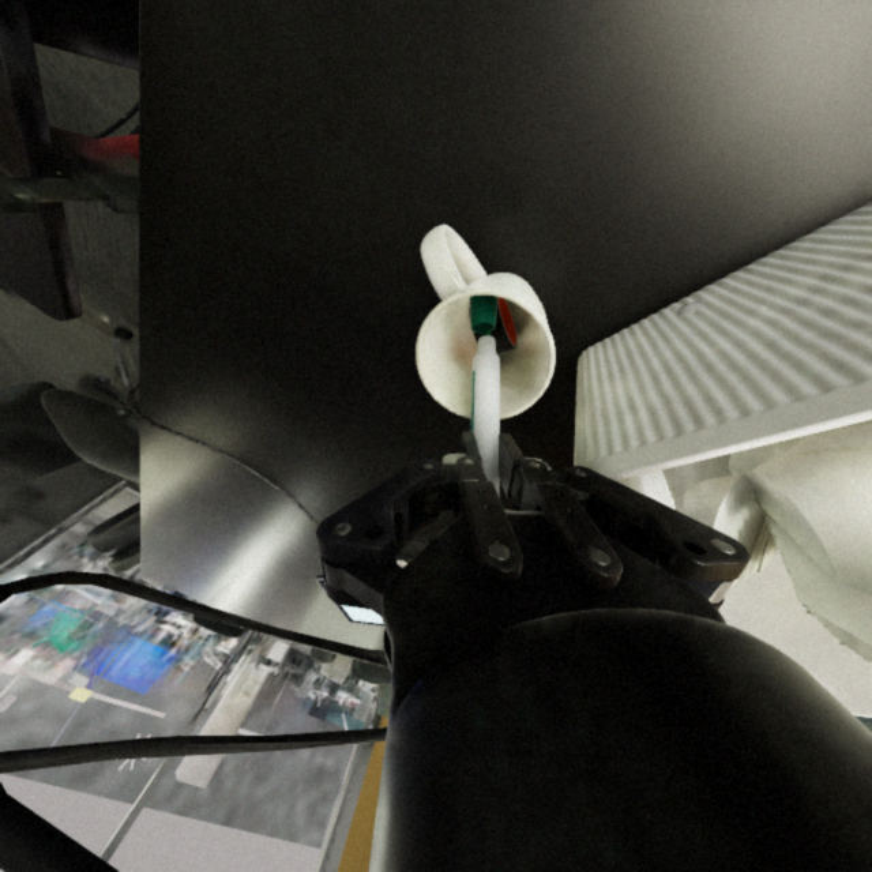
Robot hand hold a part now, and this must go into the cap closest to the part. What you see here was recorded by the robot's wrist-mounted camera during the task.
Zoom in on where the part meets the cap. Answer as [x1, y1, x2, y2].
[430, 270, 570, 410]
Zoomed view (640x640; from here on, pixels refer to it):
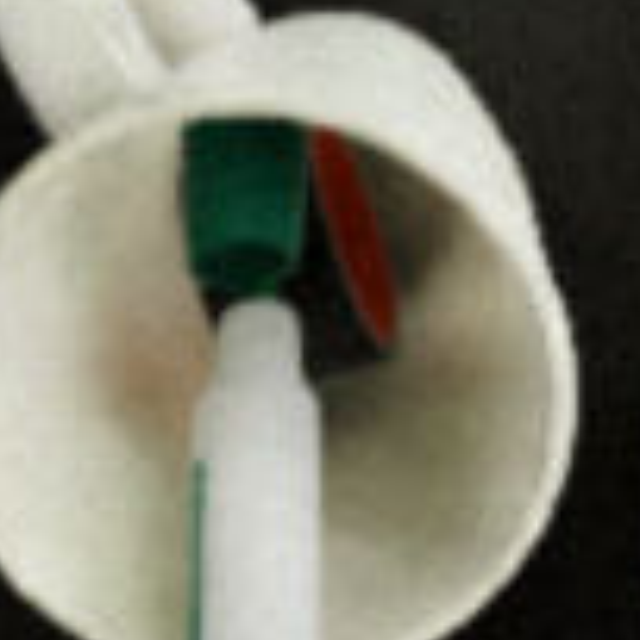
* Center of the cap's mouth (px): (243, 264)
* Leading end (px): (259, 277)
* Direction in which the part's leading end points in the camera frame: [0.06, -0.97, 0.22]
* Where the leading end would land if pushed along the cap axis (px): (259, 257)

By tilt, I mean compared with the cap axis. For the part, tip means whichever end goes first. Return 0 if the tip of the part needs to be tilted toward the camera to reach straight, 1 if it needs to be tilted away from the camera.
0

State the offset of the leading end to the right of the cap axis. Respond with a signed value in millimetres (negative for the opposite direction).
2.4

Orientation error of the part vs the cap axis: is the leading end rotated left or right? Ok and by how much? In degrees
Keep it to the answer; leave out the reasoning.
Left, 1°

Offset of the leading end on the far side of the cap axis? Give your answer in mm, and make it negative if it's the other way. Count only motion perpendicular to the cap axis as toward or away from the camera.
-1.8
